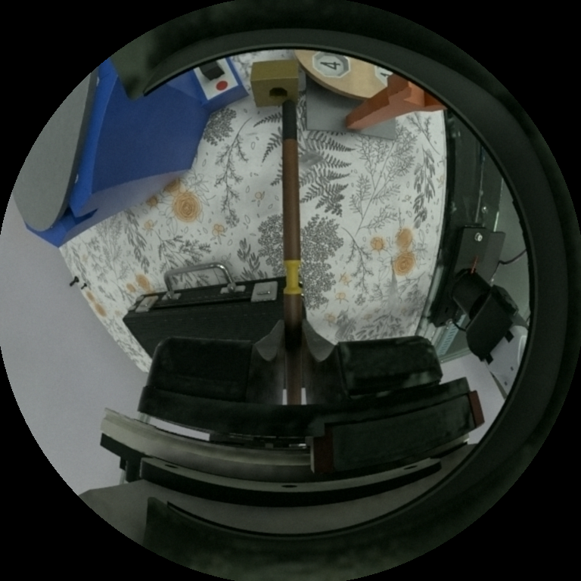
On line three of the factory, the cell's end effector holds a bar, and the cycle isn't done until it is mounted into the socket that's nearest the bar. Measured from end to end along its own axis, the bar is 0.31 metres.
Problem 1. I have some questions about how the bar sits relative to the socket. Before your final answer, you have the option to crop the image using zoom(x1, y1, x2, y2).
zoom(230, 30, 330, 130)
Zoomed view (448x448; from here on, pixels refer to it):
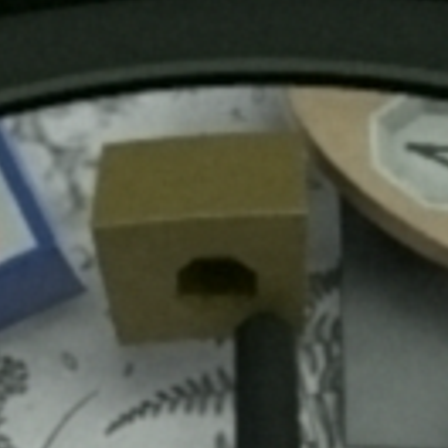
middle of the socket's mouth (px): (214,284)
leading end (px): (265,325)
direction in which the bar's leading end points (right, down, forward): [-0.02, -1.00, -0.10]
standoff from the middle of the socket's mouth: 2 mm
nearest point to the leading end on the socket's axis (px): (214,291)
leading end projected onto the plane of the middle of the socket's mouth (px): (264,318)
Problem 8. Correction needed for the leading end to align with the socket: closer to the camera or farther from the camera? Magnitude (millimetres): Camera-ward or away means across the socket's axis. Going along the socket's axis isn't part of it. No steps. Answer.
closer, 10 mm
